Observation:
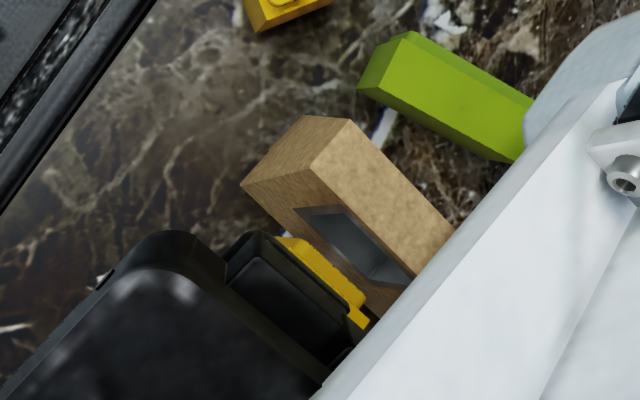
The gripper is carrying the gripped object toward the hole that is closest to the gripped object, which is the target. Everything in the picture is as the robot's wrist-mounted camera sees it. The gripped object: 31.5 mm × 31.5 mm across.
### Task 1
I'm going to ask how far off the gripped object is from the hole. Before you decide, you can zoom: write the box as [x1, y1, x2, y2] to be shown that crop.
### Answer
[240, 80, 470, 310]
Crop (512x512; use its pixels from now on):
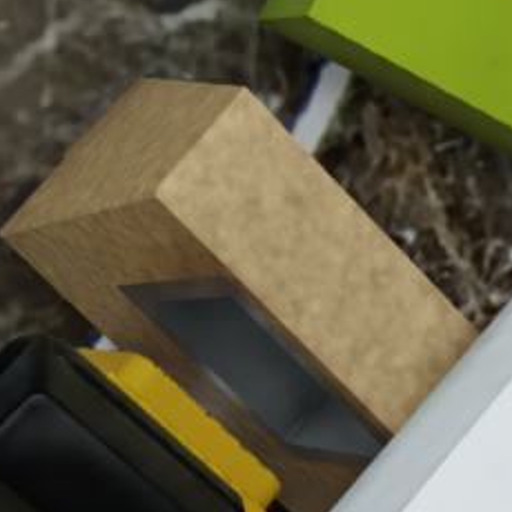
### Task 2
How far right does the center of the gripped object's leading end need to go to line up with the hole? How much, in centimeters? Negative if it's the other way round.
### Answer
0.58
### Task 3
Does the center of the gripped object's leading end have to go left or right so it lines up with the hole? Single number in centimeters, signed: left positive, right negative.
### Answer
-0.58
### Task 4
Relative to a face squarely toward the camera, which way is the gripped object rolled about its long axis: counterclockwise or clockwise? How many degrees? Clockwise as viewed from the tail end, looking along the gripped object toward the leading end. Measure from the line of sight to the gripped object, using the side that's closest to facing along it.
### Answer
clockwise, 21 degrees
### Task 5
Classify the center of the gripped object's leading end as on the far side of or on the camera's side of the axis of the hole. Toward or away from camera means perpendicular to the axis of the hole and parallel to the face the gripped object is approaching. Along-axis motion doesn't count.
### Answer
camera's side
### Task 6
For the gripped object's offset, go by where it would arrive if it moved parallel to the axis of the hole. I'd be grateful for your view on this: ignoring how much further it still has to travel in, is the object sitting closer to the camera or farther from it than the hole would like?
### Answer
closer
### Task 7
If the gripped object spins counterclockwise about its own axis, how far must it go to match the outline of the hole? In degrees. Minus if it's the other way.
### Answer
1
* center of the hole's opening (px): x=262, y=377
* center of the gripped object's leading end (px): x=176, y=414
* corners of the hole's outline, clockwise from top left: x=141, y=302, x=231, y=296, x=396, y=460, x=286, y=443
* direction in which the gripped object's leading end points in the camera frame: [0.61, -0.74, 0.28]
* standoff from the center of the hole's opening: 1.43 cm
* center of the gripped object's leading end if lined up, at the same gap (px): x=200, y=455
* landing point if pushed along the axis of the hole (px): x=242, y=332
